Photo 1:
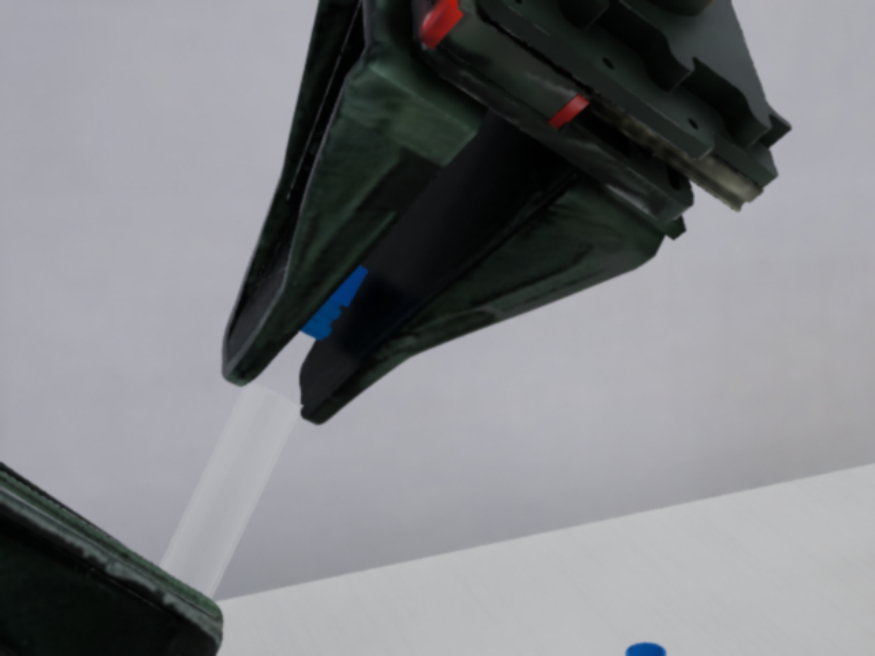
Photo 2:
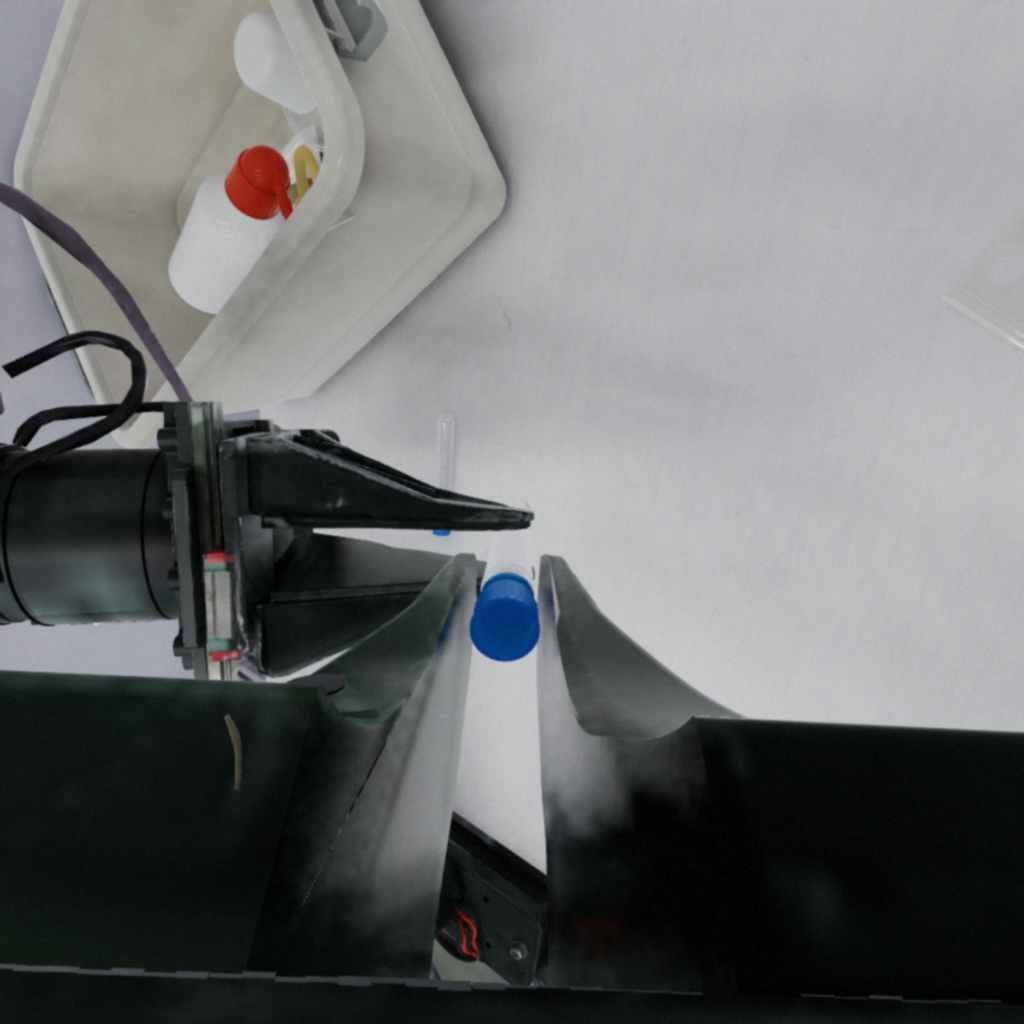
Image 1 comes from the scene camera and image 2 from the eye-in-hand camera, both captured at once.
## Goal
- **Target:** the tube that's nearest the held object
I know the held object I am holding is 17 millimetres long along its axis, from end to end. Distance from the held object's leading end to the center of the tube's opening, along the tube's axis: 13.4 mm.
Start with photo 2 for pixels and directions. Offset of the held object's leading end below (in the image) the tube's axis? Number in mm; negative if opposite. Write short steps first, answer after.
Leading end at (507, 594), tube at (507, 590)
Gap along the axis ≈ 13.4 mm
Pushed straight in, it lands at (508, 579)
Its miss has a component of 11.0 px up in the image
Scale that way ≈ 4.3 px/mm
Offset = 11.0 / 4.3 = 2.6 mm
=> -2.6
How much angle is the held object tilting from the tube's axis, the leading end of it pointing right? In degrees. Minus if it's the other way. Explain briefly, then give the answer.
Leading end at (507, 594)
10 mm back along its center line: (505, 614)
If it were straight, that would be at (506, 608)
The difference has a component of 0.7 px left
At about 5.21 px/mm, that's 0.7 / 5.21 = 0.1 mm
Its back end leans asin(0.1 / 10) = 1° that way, so its leading end points right
=> 1
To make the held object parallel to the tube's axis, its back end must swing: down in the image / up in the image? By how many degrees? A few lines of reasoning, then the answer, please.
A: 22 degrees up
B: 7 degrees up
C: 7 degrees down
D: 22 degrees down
Leading end at (507, 594)
10 mm back along its center line: (505, 614)
If it were straight, that would be at (506, 608)
The difference has a component of 6.6 px down in the image
At about 5.04 px/mm, that's 6.6 / 5.04 = 1.3 mm
Its back end leans asin(1.3 / 10) = 7° that way, so its leading end points up in the image
=> B
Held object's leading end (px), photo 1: (300, 329)
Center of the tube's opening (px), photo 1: (275, 392)
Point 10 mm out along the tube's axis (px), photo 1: (297, 346)
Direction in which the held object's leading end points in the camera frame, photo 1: [-0.47, 0.88, 0.01]
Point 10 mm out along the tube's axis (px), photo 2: (506, 602)
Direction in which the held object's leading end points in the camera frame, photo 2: [0.03, -0.27, 0.96]
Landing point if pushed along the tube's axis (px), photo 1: (271, 391)
